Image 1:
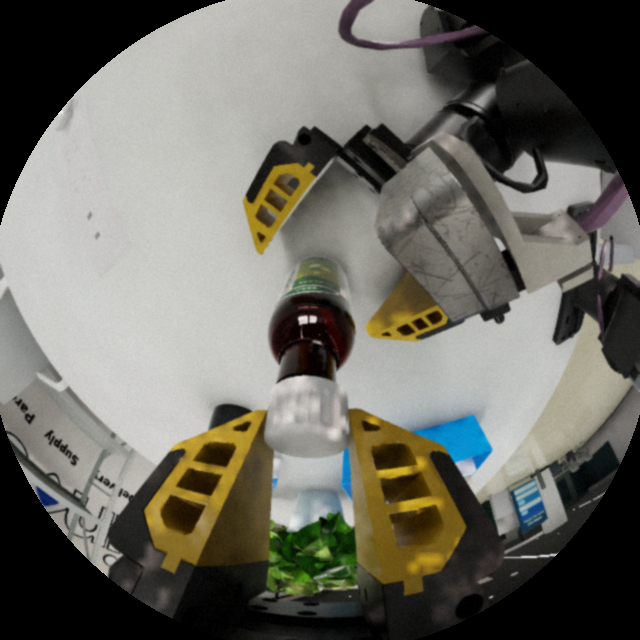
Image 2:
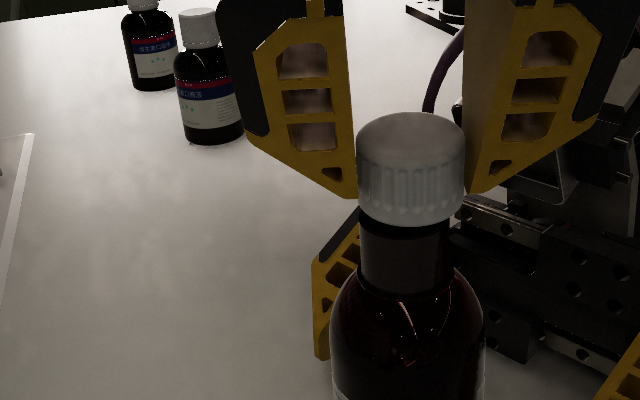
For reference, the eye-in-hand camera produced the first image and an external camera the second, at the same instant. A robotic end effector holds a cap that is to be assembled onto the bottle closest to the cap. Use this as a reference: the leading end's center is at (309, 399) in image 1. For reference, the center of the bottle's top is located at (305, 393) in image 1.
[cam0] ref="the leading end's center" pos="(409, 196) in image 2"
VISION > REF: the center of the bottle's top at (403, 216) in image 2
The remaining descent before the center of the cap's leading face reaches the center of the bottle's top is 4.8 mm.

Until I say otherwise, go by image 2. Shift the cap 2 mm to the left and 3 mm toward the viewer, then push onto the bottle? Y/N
No. Swing the cap's tail end 5° away from the viewer, pivoting on its leading end. Then make that move, and slide it straight on.
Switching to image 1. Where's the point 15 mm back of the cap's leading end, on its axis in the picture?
(307, 434)
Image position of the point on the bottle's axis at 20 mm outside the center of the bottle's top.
(301, 436)
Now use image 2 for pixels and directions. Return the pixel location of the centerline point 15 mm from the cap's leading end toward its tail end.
(409, 150)
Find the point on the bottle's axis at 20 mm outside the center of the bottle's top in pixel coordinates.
(402, 152)
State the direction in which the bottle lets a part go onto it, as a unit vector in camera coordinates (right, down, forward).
[0.08, 0.88, 0.48]
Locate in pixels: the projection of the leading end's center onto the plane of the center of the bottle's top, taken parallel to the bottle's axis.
(410, 211)
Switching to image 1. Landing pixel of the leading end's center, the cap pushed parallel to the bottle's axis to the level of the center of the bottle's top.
(309, 389)
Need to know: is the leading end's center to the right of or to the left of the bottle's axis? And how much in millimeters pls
2 mm right
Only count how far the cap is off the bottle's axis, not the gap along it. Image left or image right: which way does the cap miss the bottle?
Image right
